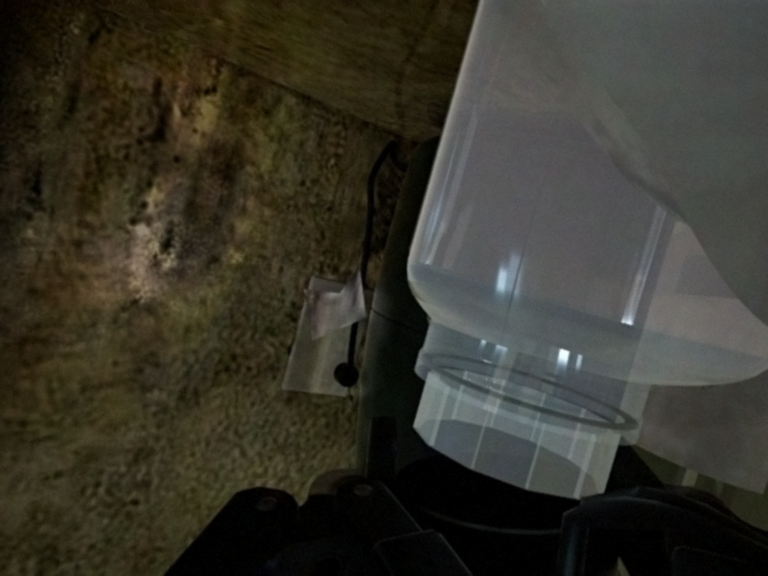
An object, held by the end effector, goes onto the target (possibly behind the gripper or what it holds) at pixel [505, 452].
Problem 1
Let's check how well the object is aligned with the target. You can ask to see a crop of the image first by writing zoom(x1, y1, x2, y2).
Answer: zoom(300, 146, 730, 576)
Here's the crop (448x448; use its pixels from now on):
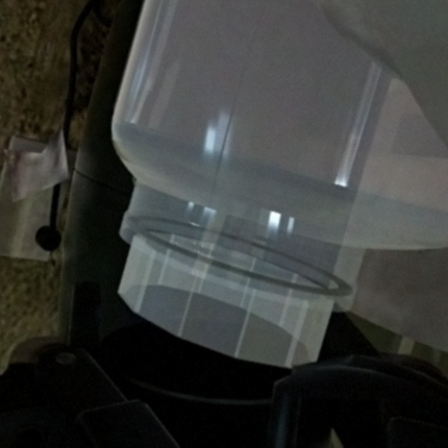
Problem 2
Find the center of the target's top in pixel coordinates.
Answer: [214, 319]
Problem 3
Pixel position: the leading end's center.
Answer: [210, 353]
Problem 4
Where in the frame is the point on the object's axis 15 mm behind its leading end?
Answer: [208, 415]
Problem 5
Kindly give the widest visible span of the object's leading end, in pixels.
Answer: 238 px
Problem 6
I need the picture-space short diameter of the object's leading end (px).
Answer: 84 px
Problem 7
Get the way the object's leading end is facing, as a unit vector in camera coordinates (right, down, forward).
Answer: [0.02, -1.00, -0.02]
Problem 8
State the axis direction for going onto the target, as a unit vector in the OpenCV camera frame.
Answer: [0.27, -0.96, -0.04]
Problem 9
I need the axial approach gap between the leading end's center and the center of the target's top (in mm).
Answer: 8 mm
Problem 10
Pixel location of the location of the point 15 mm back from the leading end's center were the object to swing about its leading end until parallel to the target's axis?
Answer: [193, 412]
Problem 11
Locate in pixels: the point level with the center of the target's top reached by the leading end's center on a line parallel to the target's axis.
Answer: [218, 324]
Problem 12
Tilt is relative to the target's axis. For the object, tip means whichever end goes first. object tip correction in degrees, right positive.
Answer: 14
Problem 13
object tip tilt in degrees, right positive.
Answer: -14
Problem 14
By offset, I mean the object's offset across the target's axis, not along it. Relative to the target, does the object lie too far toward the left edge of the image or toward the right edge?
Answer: It lies too far toward the right edge.
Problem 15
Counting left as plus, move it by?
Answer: 1 mm
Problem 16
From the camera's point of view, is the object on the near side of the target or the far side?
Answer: The near side.
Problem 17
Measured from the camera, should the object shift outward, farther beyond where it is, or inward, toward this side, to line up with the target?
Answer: Outward
